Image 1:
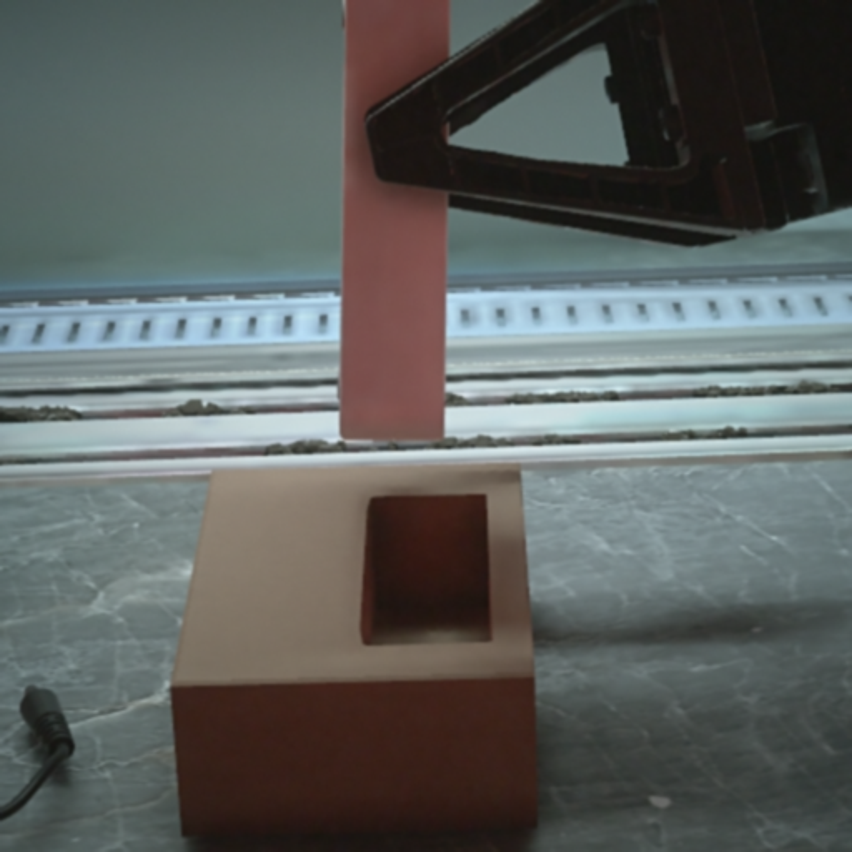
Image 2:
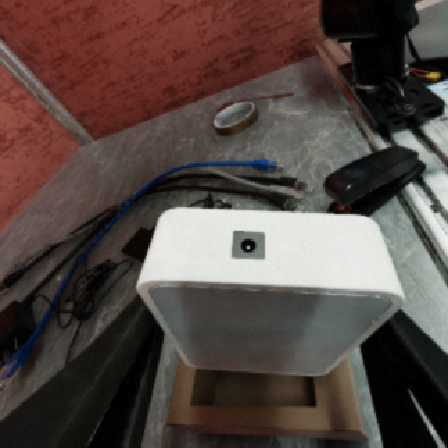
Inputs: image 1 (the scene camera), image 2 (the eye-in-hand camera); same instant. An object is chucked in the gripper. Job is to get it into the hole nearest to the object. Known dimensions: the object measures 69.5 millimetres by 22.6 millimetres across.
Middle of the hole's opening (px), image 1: x=426, y=565
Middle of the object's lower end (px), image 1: x=394, y=440
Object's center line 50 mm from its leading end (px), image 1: x=397, y=213
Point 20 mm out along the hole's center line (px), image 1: x=423, y=482
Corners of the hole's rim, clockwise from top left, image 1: x=367, y=496, x=486, y=493, x=492, y=642, x=358, y=646
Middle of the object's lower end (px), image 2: x=256, y=347
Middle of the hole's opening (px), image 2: x=249, y=374
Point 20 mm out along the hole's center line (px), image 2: x=235, y=364
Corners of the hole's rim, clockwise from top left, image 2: x=198, y=350, x=309, y=343, x=317, y=407, x=189, y=405
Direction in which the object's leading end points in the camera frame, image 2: [0.00, 0.73, 0.68]
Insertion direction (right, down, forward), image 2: [0.38, 0.72, 0.58]
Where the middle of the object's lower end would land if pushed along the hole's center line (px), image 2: x=270, y=360
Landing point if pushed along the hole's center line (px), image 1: x=398, y=540
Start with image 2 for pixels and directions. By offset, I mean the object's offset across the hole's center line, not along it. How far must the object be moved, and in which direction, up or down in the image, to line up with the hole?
5.5 mm down
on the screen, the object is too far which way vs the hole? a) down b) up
b
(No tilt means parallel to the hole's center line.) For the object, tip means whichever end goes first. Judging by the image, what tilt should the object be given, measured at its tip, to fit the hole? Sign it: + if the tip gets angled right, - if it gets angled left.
23°
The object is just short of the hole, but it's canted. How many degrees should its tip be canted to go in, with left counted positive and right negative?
-23°
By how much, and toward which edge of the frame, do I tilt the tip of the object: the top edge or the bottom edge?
4° toward the bottom edge
